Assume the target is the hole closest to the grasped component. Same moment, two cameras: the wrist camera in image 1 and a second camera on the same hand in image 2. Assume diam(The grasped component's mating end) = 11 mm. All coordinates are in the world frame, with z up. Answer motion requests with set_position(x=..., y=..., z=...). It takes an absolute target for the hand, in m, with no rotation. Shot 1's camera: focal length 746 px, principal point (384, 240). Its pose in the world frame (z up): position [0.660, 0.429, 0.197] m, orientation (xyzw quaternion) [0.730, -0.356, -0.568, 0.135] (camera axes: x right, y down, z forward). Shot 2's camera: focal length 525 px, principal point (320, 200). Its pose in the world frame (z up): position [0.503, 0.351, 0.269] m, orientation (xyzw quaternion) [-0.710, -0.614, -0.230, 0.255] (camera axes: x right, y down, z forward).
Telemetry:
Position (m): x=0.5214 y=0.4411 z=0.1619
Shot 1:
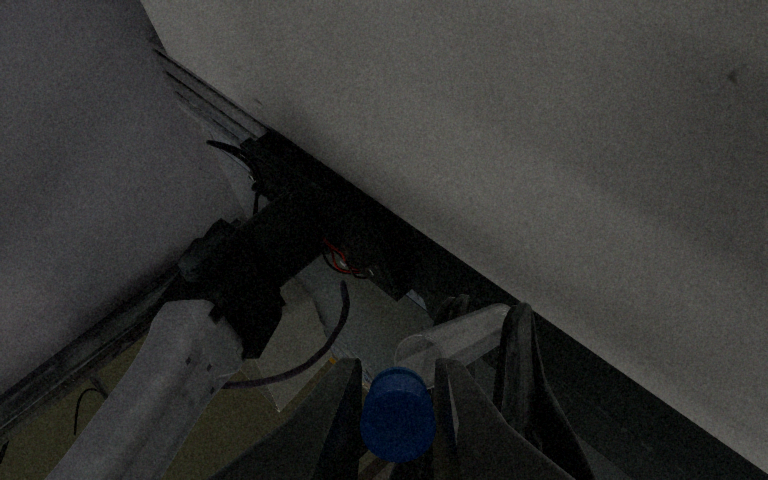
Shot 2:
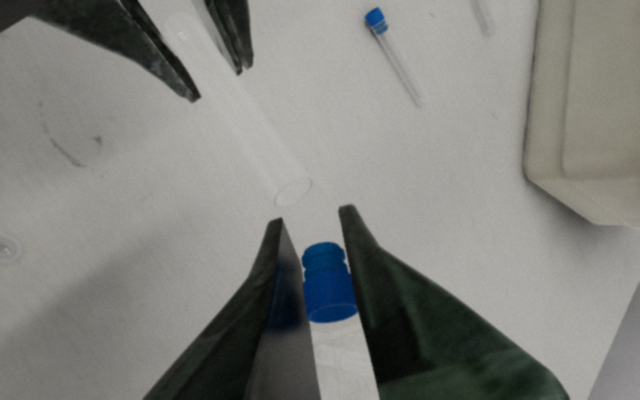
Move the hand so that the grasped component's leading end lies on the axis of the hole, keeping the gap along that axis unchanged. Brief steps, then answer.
Now at x=0.5214 y=0.4411 z=0.1619
Move by x=-0.0002 y=0.0033 z=0.0000
x: 0.5214 - 0.0002 = 0.5212
y: 0.4411 + 0.0033 = 0.4444
z: 0.1619 + 0.0000 = 0.1619
Answer: set_position(x=0.5212, y=0.4444, z=0.1619)
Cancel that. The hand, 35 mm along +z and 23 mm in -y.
set_position(x=0.5214, y=0.4181, z=0.1969)
